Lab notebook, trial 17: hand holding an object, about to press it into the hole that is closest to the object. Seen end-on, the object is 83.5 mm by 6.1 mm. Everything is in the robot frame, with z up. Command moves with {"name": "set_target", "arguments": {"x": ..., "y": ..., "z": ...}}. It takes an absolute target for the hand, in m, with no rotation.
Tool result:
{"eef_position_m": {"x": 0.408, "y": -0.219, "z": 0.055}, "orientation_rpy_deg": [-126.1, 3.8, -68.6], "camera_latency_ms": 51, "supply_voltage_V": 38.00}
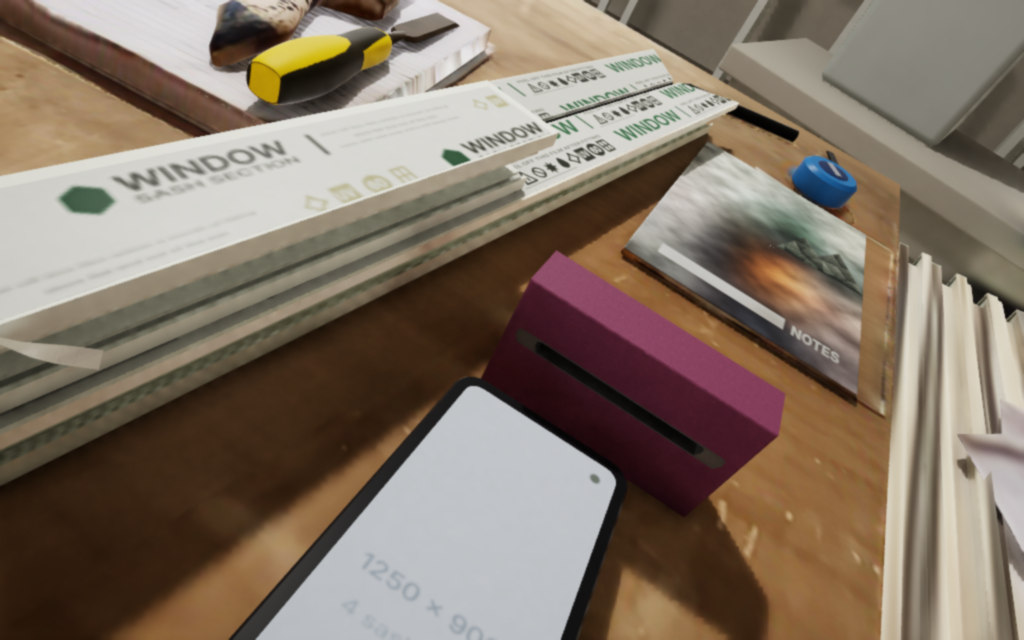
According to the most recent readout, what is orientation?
[-126.1, 3.8, -68.6]
